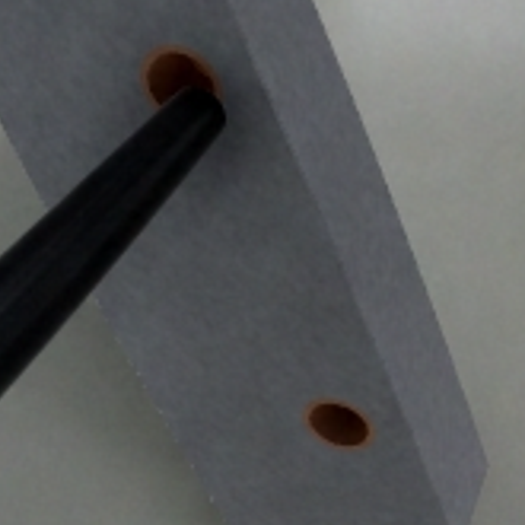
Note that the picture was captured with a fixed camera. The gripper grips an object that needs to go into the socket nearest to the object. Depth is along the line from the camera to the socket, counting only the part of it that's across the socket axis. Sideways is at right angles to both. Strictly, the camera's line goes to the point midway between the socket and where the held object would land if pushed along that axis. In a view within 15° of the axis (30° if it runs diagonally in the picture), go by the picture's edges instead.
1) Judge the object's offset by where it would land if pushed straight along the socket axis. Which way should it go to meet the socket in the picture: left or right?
Left

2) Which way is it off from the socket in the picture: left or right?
Right

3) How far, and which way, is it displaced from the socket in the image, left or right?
4.8 mm right
